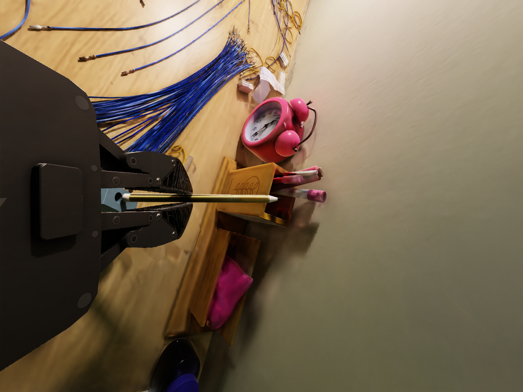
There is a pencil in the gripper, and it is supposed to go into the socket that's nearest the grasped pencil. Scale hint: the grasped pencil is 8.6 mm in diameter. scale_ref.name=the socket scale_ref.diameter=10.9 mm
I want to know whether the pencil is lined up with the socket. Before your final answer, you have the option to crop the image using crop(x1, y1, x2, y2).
crop(70, 160, 170, 260)
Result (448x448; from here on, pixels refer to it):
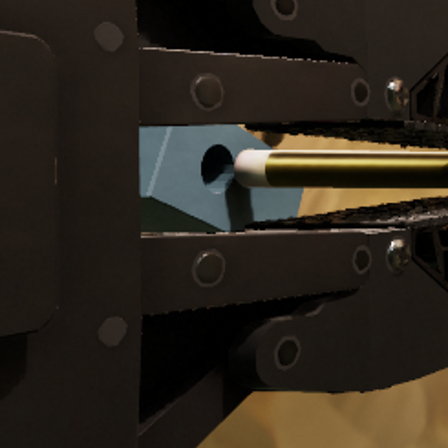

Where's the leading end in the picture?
[243, 168]

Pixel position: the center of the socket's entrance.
[218, 168]

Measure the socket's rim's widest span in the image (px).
49

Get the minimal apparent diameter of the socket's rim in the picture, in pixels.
33

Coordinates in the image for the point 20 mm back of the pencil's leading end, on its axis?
[337, 169]

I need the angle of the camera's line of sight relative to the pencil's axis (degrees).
60

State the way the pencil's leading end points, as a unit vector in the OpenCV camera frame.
[-0.99, -0.01, -0.12]

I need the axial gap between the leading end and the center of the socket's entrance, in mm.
2.0

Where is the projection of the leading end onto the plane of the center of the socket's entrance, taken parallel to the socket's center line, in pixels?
[233, 168]

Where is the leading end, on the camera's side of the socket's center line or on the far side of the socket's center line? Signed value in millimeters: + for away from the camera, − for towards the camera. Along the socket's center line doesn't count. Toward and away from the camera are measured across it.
5.2

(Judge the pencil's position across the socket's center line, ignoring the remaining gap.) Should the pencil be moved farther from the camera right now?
No

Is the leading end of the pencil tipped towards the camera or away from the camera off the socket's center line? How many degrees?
1° towards
